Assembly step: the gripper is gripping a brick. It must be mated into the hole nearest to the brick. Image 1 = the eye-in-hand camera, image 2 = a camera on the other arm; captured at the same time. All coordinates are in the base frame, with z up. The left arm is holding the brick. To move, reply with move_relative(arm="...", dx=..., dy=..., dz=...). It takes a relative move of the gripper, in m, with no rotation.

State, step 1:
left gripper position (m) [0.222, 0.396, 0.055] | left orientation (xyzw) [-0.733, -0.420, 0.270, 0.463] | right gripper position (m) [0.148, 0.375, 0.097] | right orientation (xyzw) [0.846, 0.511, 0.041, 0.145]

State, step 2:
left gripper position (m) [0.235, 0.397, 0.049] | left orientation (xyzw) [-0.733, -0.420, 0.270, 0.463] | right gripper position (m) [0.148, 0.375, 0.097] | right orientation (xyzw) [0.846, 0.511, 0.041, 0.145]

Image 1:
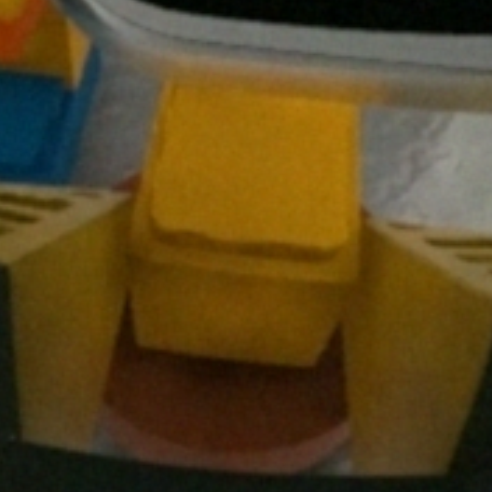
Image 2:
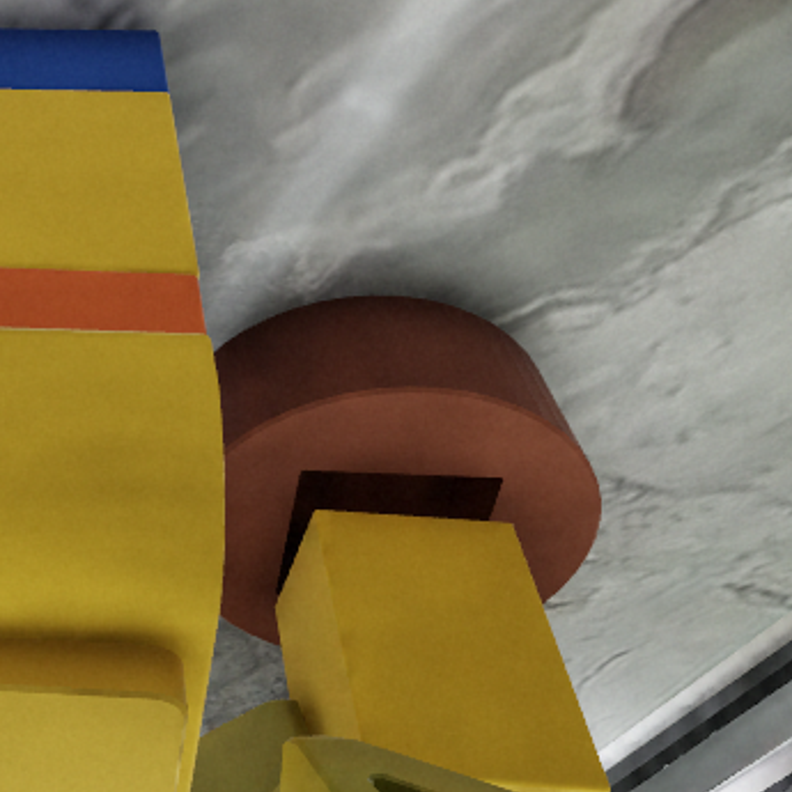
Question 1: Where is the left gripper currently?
[0.235, 0.397, 0.049]
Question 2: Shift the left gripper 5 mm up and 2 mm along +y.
move_relative(arm="left", dx=0.000, dy=0.002, dz=0.005)
